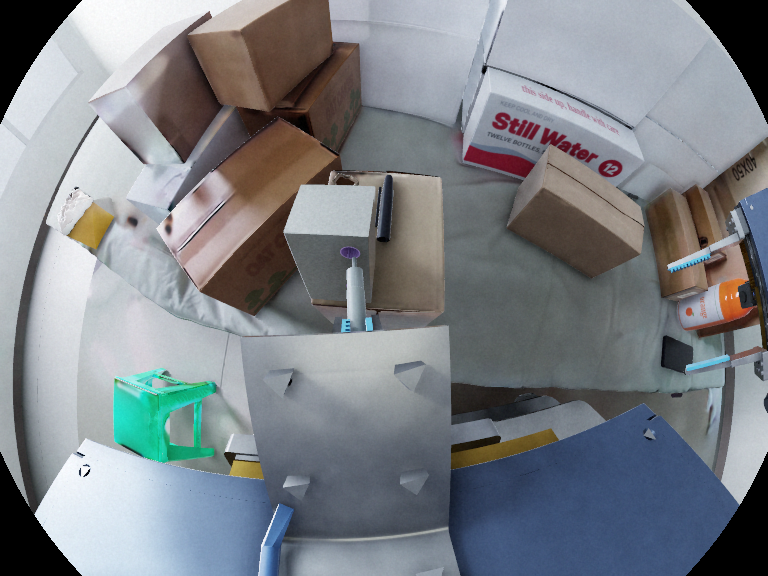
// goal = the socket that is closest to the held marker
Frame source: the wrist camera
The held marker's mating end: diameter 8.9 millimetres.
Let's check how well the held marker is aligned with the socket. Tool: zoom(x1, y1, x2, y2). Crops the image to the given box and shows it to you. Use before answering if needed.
zoom(300, 220, 400, 320)
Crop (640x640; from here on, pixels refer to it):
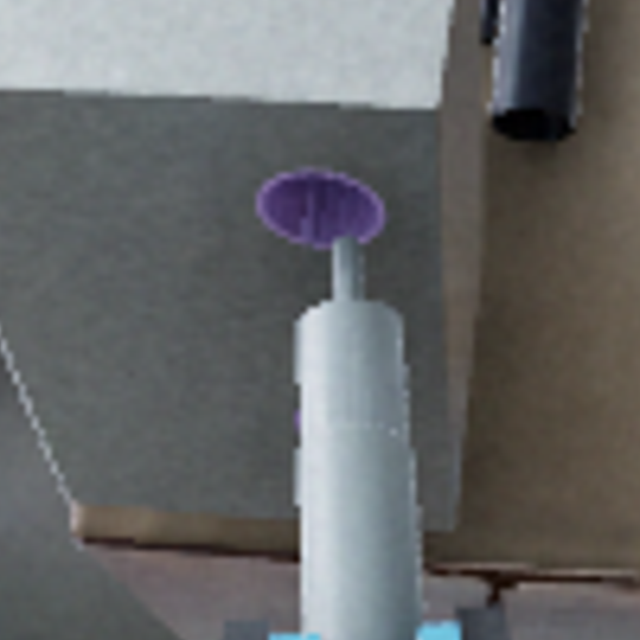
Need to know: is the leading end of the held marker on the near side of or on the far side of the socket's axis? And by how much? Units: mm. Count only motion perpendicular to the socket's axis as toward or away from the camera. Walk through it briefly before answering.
Leading end at (346,237), socket at (320,210)
Gap along the axis ≈ 3.4 mm
Pushed straight in, it lands at (351,206)
Its miss has a component of 8.4 px to the near side
Scale that way ≈ 6.41 px/mm
Offset = 8.4 / 6.41 = 1.3 mm
Final answer: Near side, 1.3 mm
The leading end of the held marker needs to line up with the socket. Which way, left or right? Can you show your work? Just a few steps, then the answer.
Leading end at (346,237), socket at (320,210)
Gap along the axis ≈ 3.4 mm
Pushed straight in, it lands at (351,206)
Its miss has a component of 29.5 px right
Scale that way ≈ 10.99 px/mm
Offset = 29.5 / 10.99 = 2.7 mm
Final answer: Left
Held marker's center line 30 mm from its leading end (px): (360,540)
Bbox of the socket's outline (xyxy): [262, 174, 378, 243]
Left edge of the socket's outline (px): (262,201)
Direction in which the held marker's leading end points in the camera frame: [-0.09, -0.88, 0.47]
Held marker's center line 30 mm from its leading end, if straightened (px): (301,538)
